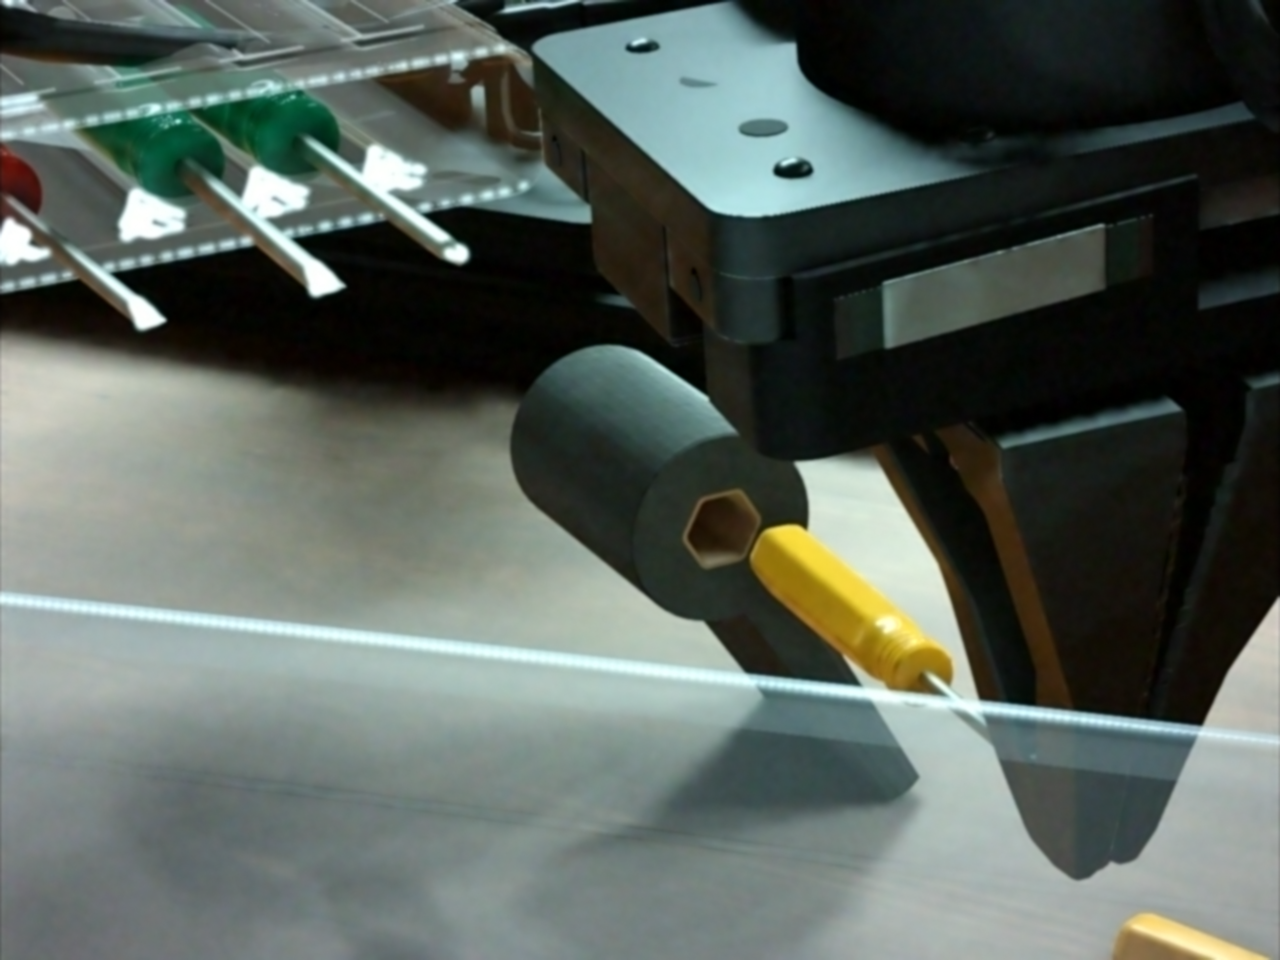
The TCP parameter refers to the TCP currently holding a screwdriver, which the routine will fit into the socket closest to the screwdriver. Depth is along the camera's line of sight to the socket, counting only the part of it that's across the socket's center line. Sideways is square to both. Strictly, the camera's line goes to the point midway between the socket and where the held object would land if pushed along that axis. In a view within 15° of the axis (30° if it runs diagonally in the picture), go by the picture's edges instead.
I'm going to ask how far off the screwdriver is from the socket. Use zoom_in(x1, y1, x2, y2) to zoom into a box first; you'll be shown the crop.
zoom_in(540, 350, 880, 690)
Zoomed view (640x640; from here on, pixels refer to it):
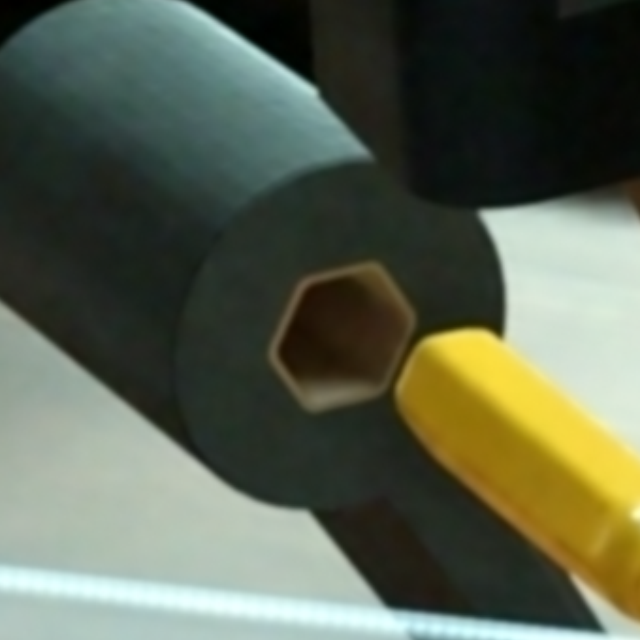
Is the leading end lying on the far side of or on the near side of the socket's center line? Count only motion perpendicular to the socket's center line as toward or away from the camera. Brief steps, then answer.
Leading end at (446, 380), socket at (342, 337)
Gap along the axis ≈ 17.4 mm
Pushed straight in, it lands at (343, 305)
Its miss has a component of 18.8 px to the near side
Scale that way ≈ 10.86 px/mm
Offset = 18.8 / 10.86 = 1.7 mm
Final answer: Near side
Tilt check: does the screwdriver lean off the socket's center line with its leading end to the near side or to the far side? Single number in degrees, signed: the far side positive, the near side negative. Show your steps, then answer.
If it were straight, the screwdriver would be seen about 34° from end-on
It's seen about 28° from end-on
Its rear end leans 34 - 28 = 6° to the near side, so its leading end points to the far side
Final answer: 6
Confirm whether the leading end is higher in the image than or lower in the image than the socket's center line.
Higher
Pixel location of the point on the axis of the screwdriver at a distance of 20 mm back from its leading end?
(546, 465)
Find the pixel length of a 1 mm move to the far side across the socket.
10.8
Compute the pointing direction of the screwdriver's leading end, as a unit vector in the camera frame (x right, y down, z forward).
[-0.33, -0.29, 0.90]
